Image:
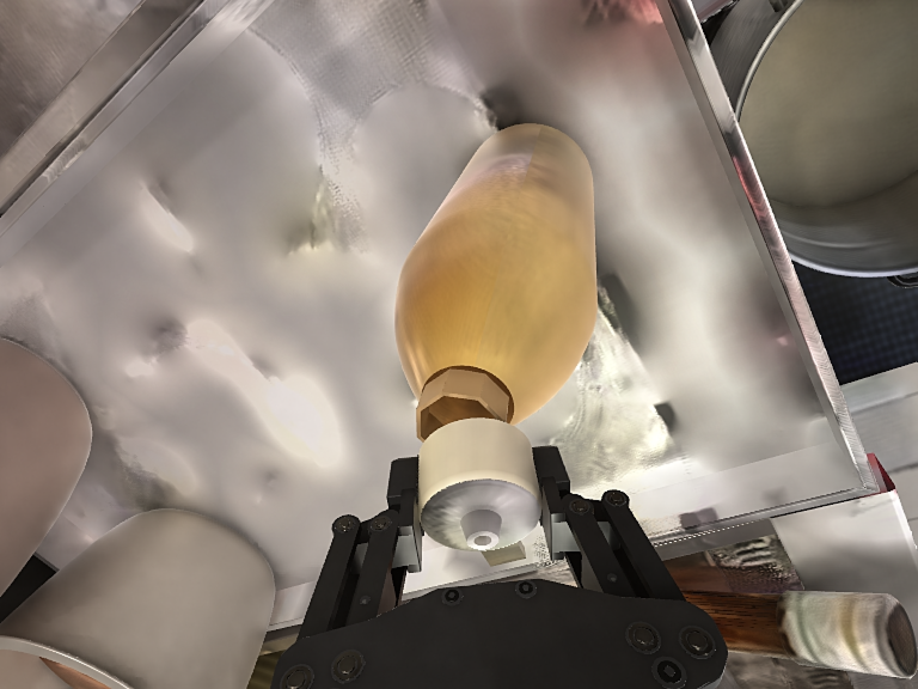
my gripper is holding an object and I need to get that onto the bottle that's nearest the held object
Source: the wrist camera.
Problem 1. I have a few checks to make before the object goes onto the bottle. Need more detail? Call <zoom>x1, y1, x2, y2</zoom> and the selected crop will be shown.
<zoom>320, 340, 580, 600</zoom>
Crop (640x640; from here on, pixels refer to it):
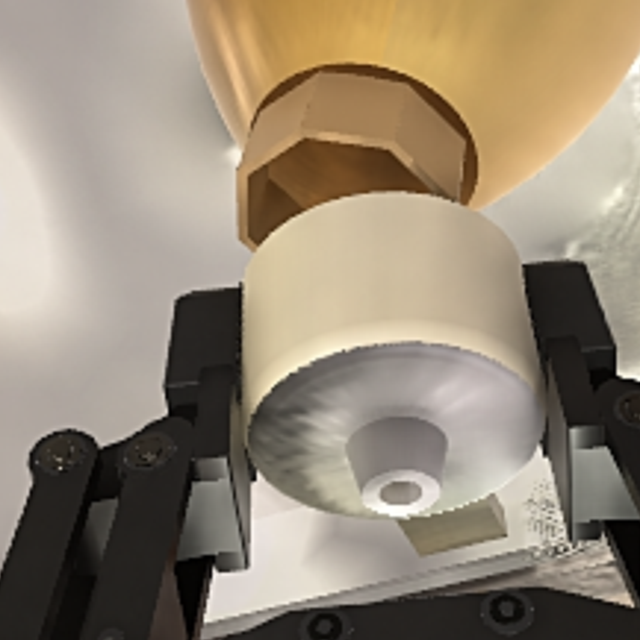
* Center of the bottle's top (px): (343, 220)
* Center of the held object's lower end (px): (382, 285)
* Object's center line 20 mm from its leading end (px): (393, 412)
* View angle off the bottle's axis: 42.5°
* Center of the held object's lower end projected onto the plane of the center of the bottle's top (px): (389, 254)
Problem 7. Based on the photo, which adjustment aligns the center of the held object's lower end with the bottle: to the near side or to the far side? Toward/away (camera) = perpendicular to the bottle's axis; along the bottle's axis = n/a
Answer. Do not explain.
Near side
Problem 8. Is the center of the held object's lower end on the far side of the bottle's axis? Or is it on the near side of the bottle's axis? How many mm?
4 mm to the far side
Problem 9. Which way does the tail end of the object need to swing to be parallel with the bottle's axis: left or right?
Left
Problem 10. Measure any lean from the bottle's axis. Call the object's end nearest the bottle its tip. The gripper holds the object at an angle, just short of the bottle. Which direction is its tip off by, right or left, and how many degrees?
Left, 13.0 degrees
